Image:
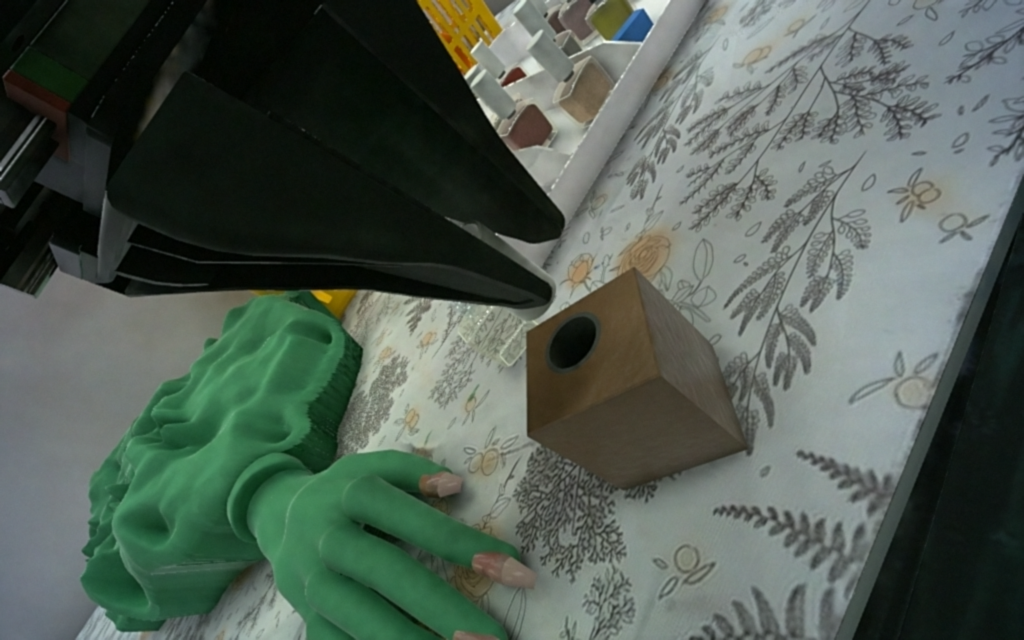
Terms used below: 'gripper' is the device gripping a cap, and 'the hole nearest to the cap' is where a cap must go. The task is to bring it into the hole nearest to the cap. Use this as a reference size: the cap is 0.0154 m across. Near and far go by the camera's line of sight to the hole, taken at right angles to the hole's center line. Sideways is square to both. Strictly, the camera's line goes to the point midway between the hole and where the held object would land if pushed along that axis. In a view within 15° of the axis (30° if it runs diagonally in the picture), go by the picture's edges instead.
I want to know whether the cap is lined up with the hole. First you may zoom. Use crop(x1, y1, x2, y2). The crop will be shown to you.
crop(480, 270, 630, 420)
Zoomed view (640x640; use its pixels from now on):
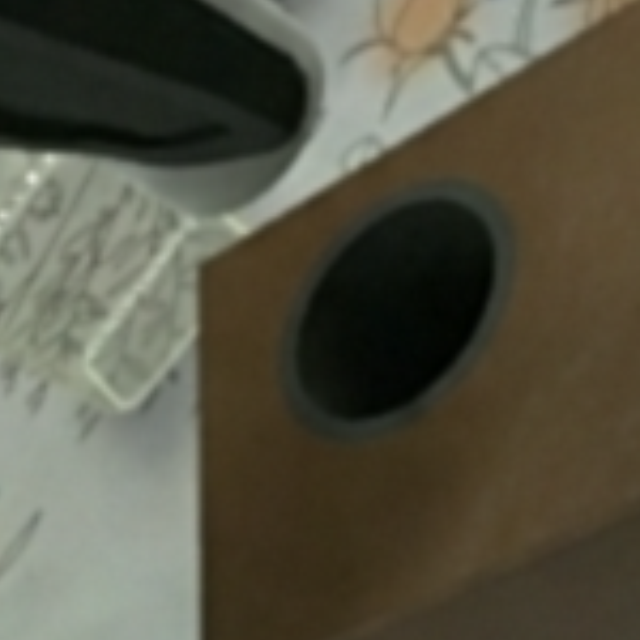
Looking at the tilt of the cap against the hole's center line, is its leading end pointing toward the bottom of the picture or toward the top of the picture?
Up
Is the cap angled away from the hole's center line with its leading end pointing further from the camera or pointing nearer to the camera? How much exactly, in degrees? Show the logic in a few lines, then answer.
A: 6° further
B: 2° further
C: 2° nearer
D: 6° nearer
If it were straight, the cap would be seen about 58° from end-on
It's seen about 52° from end-on
Its back end leans 58 - 52 = 6° nearer to the camera, so its leading end points further from the camera
So: A
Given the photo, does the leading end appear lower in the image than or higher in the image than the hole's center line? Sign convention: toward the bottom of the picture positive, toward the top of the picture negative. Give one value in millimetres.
-3.8
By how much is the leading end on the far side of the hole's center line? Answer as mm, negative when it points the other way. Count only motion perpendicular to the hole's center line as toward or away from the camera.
5.6
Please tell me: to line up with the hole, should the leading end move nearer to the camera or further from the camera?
Nearer
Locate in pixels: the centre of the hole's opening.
(392, 307)
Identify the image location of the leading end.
(243, 122)
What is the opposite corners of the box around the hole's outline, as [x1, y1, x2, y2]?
[295, 198, 496, 419]
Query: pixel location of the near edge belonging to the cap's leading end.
(301, 165)
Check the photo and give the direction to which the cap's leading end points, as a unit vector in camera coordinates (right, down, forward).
[0.68, 0.42, 0.61]
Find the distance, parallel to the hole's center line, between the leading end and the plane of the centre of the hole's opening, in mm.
15.8 mm
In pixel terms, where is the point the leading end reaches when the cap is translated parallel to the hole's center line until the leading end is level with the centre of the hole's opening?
(387, 236)
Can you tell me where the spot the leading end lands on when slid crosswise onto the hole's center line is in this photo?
(244, 193)
